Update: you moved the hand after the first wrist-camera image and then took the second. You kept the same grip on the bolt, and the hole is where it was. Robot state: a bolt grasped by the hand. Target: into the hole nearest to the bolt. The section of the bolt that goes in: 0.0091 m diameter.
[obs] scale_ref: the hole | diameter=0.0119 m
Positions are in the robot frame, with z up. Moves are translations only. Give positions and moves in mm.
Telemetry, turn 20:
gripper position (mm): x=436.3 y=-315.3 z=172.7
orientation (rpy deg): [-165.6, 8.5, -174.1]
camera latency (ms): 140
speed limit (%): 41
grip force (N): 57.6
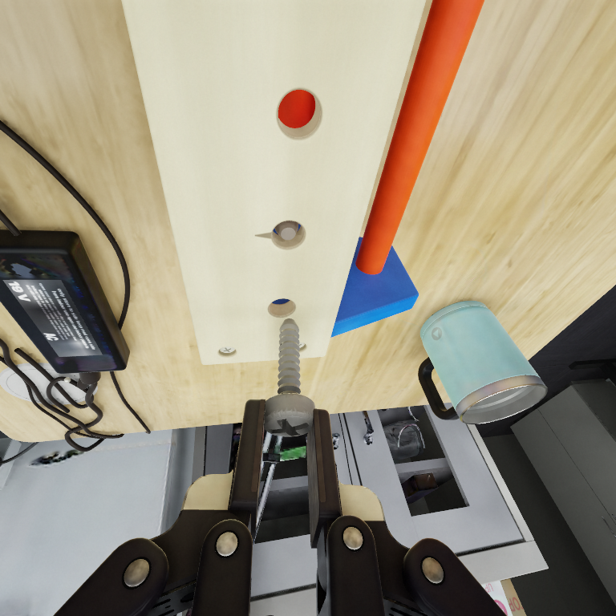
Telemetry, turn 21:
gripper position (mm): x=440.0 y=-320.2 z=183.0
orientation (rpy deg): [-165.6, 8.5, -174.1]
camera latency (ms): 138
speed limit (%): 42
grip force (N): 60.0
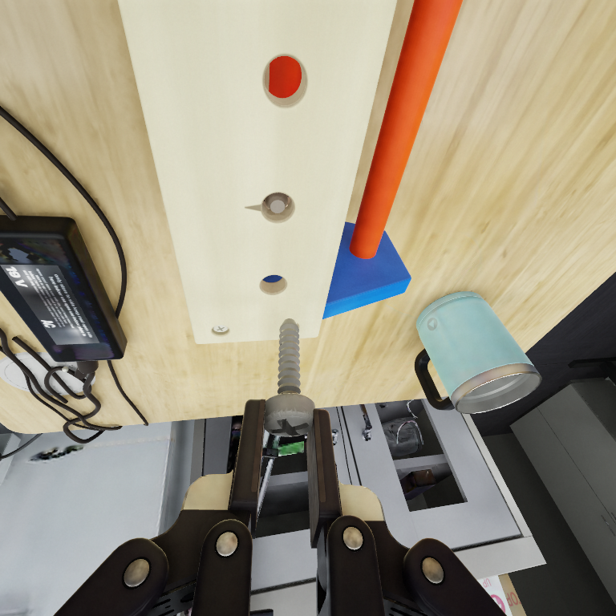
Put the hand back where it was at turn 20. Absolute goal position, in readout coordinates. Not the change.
x=436.3 y=-315.3 z=172.7
